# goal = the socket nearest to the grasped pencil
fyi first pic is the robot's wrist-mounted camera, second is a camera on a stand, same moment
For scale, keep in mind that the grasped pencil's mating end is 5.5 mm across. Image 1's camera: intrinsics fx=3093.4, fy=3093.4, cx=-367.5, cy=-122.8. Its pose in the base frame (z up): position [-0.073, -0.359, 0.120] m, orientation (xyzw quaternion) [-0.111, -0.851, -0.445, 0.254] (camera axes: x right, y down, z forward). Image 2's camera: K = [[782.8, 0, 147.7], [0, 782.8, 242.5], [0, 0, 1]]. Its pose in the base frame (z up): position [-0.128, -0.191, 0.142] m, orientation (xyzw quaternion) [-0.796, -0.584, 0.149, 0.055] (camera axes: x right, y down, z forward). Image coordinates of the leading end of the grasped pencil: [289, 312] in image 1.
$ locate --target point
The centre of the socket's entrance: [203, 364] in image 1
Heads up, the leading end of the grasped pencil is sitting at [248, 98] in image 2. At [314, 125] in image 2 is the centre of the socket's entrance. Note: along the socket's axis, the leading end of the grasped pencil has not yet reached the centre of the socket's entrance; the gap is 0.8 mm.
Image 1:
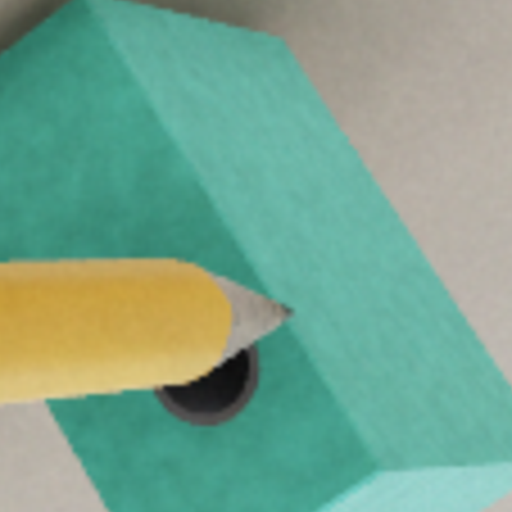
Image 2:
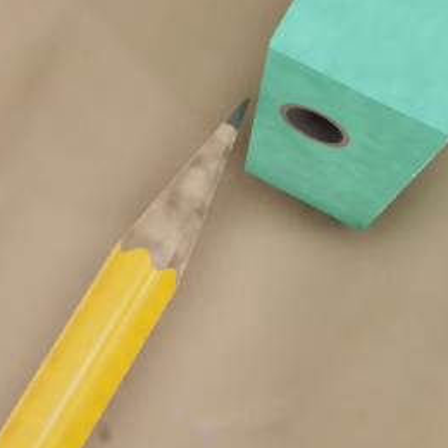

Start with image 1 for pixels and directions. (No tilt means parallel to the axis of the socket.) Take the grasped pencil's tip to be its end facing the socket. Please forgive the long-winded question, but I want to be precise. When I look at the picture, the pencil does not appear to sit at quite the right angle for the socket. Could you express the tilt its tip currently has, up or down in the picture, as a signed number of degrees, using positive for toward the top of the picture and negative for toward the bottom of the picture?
+2°
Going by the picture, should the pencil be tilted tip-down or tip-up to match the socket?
tip-down
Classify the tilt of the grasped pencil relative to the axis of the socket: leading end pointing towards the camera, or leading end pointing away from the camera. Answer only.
away
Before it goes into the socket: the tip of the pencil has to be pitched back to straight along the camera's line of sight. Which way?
Toward the lens
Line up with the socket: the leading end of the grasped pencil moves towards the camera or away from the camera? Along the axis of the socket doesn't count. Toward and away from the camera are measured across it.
away
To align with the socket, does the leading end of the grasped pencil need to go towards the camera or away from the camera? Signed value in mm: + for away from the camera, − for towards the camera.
6.3
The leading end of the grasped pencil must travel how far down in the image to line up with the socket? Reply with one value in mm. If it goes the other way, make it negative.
3.5
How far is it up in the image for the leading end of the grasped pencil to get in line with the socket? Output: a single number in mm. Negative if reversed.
-3.5
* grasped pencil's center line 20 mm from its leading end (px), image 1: [173, 320]
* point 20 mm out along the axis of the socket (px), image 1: [67, 363]
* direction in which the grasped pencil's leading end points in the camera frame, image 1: [0.52, 0.10, 0.85]
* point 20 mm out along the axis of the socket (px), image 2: [218, 297]
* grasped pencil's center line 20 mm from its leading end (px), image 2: [147, 264]
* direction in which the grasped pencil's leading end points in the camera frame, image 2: [0.51, -0.84, 0.20]
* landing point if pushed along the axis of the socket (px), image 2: [252, 91]
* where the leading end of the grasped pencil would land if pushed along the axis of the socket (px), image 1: [294, 313]
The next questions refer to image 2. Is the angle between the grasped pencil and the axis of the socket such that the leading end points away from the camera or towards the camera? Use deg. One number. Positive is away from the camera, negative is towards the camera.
3
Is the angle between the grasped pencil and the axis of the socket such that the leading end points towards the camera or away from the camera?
away
